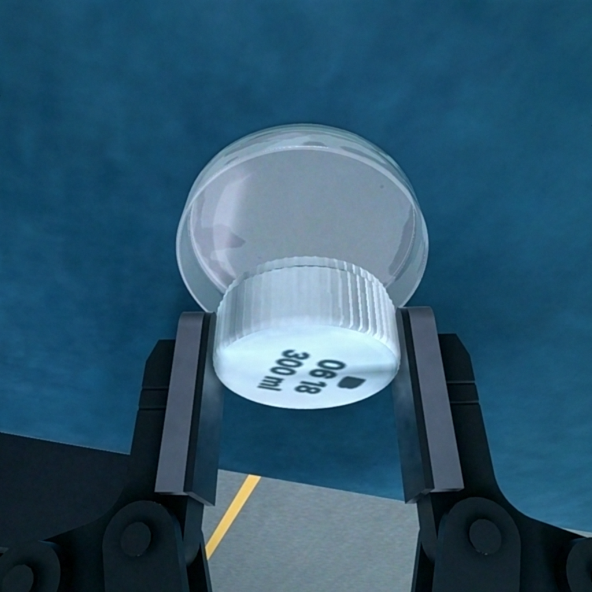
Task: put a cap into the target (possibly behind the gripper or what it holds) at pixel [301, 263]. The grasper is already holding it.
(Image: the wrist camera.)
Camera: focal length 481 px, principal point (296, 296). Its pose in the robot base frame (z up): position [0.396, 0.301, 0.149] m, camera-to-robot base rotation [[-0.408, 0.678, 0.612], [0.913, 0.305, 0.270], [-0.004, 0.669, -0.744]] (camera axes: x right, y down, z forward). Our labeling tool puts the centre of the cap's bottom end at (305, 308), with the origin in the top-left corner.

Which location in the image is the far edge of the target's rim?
(303, 345)
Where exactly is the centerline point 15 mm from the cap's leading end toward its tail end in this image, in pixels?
(306, 365)
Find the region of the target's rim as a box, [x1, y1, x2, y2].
[179, 150, 423, 344]
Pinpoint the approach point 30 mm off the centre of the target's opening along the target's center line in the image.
(302, 359)
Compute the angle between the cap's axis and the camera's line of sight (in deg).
56°
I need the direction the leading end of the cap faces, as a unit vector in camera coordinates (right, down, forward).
[0.00, -0.81, 0.58]
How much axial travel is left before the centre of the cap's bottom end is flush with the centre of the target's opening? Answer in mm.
9 mm
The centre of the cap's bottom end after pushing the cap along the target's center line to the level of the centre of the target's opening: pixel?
(305, 284)
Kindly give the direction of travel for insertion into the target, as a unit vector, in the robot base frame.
[0.00, 0.00, -1.00]
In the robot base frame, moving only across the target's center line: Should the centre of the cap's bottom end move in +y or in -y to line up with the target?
-y
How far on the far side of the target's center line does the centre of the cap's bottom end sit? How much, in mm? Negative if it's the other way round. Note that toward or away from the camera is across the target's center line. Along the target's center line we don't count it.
7
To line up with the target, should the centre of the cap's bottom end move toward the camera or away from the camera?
toward
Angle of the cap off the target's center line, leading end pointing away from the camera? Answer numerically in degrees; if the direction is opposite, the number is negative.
-13
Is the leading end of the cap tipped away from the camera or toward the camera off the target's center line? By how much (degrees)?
toward, 13°
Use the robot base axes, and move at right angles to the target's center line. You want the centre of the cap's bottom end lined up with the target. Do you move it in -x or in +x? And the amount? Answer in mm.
-x, 6 mm
